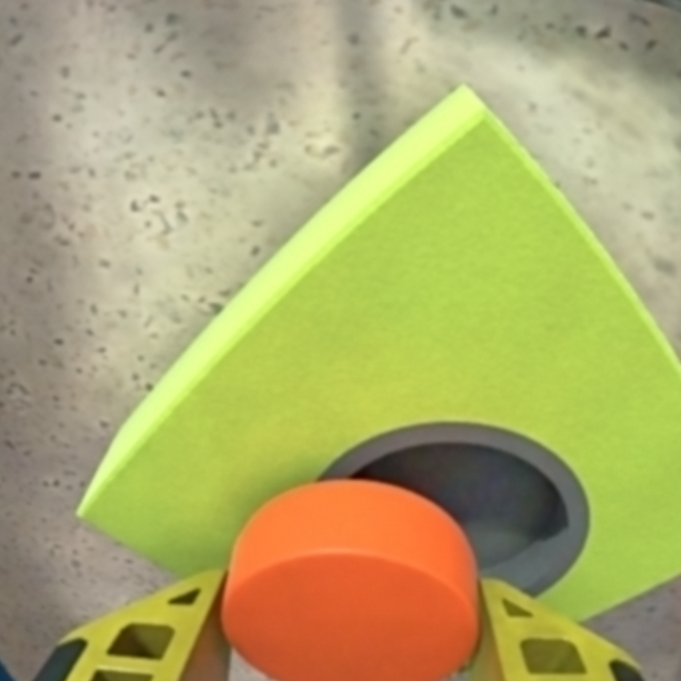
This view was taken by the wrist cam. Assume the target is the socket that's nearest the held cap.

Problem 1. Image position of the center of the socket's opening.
[446, 538]
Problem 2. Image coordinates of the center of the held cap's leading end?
[354, 568]
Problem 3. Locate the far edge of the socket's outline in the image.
[438, 609]
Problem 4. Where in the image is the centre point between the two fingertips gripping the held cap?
[353, 586]
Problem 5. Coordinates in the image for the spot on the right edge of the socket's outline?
[565, 541]
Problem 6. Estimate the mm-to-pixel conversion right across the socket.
4.7
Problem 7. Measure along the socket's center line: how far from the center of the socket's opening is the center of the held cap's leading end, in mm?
4.8 mm
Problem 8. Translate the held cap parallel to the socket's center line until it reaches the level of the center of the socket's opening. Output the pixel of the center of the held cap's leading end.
[356, 551]
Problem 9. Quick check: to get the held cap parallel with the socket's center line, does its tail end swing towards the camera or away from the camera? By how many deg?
Away, 1.4°
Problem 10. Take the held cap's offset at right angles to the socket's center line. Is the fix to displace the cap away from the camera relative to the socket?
No
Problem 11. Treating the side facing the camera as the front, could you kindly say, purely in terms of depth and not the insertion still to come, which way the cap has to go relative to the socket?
Toward the front
